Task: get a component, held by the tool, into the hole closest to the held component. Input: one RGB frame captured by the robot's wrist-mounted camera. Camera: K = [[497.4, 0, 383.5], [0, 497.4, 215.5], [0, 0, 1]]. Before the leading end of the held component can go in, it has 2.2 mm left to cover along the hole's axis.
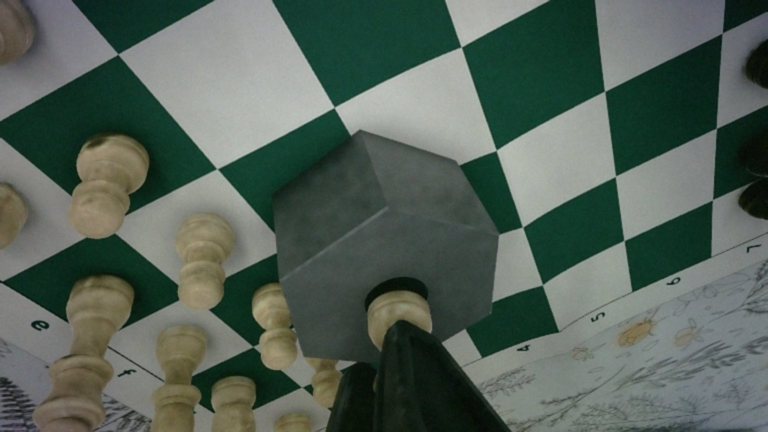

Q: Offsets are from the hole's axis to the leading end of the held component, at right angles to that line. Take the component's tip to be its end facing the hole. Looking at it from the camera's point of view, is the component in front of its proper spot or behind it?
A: behind
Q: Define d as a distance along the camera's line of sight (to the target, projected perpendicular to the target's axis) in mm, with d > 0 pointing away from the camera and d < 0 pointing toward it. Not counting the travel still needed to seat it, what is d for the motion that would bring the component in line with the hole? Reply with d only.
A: -2
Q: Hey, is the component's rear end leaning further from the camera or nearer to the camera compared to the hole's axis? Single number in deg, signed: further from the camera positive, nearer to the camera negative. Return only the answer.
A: -7
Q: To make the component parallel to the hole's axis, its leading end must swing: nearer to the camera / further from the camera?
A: nearer
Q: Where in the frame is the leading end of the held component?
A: (398, 312)
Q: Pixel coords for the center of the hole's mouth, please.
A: (396, 299)
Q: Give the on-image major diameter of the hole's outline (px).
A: 65
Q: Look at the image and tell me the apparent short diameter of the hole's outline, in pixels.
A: 41
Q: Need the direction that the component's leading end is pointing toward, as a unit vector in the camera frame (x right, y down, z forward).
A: [-0.05, -0.57, 0.82]
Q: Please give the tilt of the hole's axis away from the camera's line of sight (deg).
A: 51
